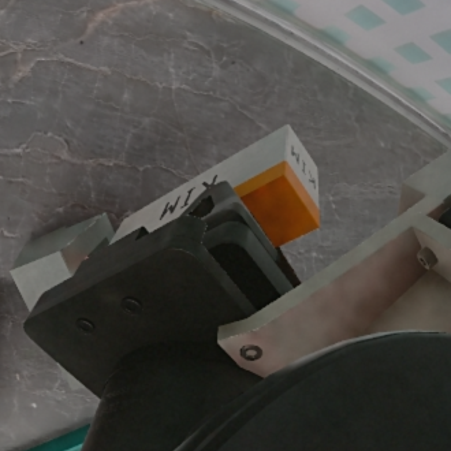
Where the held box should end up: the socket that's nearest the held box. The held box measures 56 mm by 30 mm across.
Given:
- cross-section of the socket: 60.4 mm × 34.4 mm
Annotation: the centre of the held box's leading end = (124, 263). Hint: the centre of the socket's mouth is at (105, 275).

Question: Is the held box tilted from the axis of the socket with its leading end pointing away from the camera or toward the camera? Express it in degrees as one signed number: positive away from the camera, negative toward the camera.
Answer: 21
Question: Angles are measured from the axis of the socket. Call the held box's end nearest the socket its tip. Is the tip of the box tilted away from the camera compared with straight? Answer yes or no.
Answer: yes
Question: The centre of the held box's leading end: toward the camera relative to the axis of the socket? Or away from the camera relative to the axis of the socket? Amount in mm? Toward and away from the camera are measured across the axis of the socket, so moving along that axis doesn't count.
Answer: Unclear from this view: probably between 4.0 mm toward and 6.0 mm away. I'd look again from closer, or from another side.
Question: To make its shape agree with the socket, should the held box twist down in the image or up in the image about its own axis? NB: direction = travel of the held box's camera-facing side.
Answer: up
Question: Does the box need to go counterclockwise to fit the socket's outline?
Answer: No
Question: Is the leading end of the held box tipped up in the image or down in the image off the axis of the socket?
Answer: down
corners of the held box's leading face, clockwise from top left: (123, 219), (153, 252), (125, 313), (89, 277)
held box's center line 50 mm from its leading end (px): (188, 230)
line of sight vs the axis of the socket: 69°
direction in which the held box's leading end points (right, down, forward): [-0.73, 0.39, 0.56]
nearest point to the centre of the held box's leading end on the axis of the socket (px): (123, 269)
